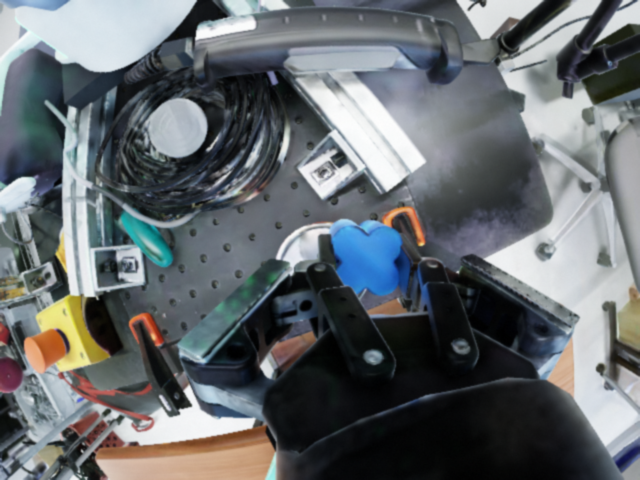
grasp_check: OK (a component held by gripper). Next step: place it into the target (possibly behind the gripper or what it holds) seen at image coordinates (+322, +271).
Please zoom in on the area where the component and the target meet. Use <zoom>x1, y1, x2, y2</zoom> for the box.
<zoom>220, 90, 480, 350</zoom>
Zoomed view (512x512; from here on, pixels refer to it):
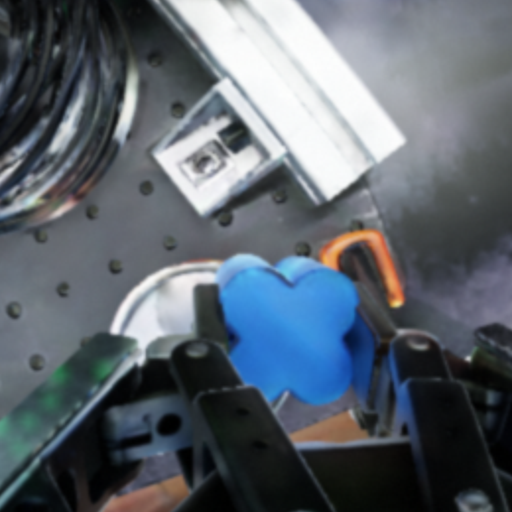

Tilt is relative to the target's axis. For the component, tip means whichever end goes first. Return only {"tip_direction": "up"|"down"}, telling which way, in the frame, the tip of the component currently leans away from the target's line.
{"tip_direction": "up"}

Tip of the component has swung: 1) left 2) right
1

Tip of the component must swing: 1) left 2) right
2

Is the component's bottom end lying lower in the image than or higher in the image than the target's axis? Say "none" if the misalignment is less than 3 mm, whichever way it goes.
higher

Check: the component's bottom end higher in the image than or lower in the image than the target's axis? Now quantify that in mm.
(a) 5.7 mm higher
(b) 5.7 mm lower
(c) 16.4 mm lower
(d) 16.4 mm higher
d

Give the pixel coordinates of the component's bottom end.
(269, 311)

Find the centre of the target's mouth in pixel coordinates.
(200, 357)

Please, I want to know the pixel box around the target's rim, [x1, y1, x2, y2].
[116, 272, 285, 438]

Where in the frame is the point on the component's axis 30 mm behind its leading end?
(284, 330)

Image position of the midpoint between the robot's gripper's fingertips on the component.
(277, 311)

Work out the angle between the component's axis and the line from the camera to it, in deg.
13°

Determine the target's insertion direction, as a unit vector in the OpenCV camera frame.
[0.03, -0.08, 1.00]

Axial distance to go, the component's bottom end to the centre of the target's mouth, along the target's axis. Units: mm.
Hard to tell from nearly end-on: roughly 0 to 12 mm. A look from the side would help.

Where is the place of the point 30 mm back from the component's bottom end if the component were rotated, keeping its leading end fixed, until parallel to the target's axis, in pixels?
(279, 323)

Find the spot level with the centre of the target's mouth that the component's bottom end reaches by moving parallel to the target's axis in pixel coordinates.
(267, 309)
